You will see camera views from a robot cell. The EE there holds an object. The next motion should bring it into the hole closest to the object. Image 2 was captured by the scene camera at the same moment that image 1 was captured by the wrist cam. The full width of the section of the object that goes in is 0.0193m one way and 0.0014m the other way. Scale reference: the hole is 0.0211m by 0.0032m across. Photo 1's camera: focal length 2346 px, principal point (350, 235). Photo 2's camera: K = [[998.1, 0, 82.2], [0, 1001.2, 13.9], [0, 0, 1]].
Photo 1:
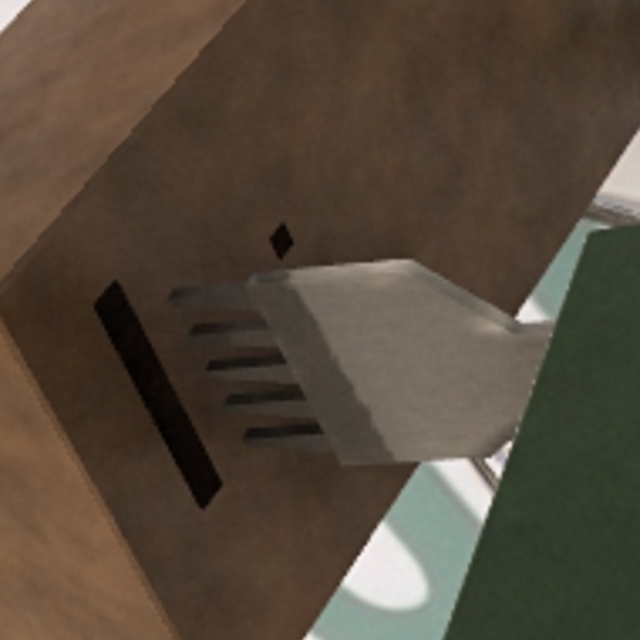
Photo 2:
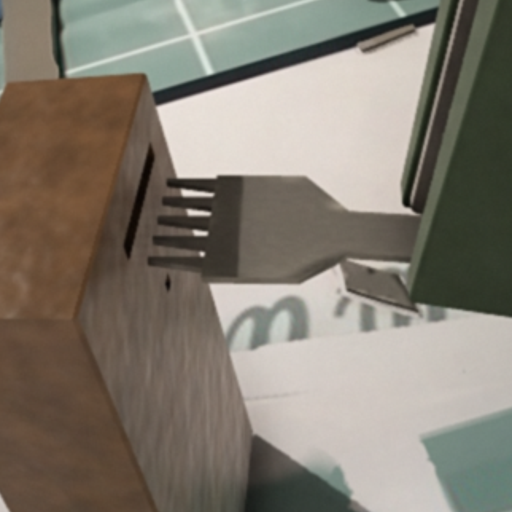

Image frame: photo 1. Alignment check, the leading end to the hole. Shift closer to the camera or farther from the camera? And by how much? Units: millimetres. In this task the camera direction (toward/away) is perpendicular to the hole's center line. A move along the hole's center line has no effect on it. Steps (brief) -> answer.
Photo 1: leading end at (205, 369), hole at (160, 398)
Photo 2: leading end at (155, 220), hole at (140, 198)
Let g be the gap along the axis, d the offset away from photo 1's camera, and s the offset downward in photo 1
s ≈ -2.5 mm
In photo 1 it looks 3.2 mm out along the axis: 0.77 g + 0.64 d + 0.01 s = 3.2
In photo 2 it looks 3.2 mm across the axis (down is positive): 1.0 d - 0.02 s = 3.2
Solving: g = 1.6 mm, d = 3.2 mm
=> 3.2 mm closer
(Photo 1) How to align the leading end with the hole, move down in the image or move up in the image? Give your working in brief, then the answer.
Leading end at (205, 369), hole at (160, 398)
Gap along the axis ≈ 1.5 mm
Pushed straight in, it lands at (190, 368)
Its miss has a component of 33.4 px up in the image
Scale that way ≈ 13.3 px/mm
Offset = 33.4 / 13.3 = 2.5 mm
=> Down
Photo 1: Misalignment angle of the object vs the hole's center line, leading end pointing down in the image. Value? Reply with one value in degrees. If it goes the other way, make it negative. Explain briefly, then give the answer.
Leading end at (205, 369)
20 mm back along its center line: (438, 361)
If it were straight, that would be at (425, 392)
The difference has a component of 32.2 px up in the image
At about 14.12 px/mm, that's 32.2 / 14.12 = 2.3 mm
Its rear end leans asin(2.3 / 20) = 7° that way, so its leading end points down in the image
=> +7
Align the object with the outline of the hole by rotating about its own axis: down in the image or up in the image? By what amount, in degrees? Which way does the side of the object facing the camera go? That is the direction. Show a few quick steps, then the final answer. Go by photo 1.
Across its leading end, its midline runs from (162, 294) to (247, 441)
Matched to the hole, that would run from (164, 290) to (245, 445)
So it's rolled about 3° down in the image
=> 3° up
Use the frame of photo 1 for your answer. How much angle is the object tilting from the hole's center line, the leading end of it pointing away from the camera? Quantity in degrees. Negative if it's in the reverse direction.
-4
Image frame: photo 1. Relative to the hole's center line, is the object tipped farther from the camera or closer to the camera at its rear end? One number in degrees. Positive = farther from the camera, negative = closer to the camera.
+4
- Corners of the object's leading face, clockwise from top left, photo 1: (165, 288), (250, 435), (244, 447), (158, 299)
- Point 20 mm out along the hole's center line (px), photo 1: (379, 423)
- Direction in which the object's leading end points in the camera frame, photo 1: [-0.86, 0.06, 0.51]
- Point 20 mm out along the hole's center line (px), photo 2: (277, 194)
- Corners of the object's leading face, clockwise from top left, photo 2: (162, 177), (163, 183), (147, 266), (146, 260)
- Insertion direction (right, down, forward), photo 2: [-0.94, 0.09, 0.34]
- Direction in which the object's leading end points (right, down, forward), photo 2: [-0.97, -0.01, 0.25]
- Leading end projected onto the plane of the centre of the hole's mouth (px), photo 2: (145, 220)
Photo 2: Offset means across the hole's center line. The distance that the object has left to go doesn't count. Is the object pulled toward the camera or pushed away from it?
pushed
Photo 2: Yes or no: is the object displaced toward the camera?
No
